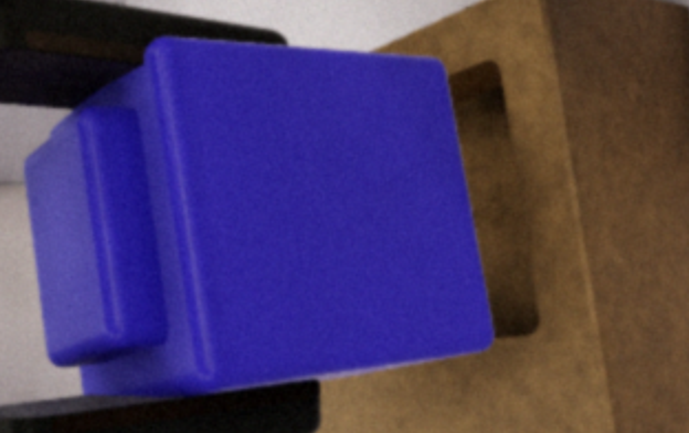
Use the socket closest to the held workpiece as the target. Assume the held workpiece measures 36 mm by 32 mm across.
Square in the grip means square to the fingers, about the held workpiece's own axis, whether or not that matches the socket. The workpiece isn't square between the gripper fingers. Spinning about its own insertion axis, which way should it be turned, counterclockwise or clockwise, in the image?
clockwise
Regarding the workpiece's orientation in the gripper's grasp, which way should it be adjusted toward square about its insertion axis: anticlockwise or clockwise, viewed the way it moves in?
Clockwise
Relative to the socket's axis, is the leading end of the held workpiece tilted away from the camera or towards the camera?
towards
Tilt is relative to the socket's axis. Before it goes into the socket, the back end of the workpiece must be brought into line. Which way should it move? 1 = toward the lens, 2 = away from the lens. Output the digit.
1
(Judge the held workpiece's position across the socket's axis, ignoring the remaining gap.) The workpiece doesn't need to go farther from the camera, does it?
Yes, it does.
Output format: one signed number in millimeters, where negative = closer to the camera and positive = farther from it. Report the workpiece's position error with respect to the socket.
-5
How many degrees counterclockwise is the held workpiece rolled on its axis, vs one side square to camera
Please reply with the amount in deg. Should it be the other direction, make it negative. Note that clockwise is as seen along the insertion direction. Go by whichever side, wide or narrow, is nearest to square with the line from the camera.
11
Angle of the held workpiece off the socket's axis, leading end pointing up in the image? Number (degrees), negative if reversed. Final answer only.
1
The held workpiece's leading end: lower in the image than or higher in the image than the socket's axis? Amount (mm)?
lower, 1 mm
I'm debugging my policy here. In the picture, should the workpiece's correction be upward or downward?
Upward
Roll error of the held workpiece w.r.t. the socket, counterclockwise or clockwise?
counterclockwise
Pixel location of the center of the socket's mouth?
(428, 216)
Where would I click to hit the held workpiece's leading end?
(393, 228)
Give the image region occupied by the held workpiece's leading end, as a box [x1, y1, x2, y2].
[304, 53, 504, 377]
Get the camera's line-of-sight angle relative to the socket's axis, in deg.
43 degrees
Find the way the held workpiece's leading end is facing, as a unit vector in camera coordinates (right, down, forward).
[0.82, -0.06, 0.57]
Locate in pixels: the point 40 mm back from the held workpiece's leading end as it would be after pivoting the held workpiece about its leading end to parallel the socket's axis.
(126, 237)
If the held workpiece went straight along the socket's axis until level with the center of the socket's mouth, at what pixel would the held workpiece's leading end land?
(453, 225)
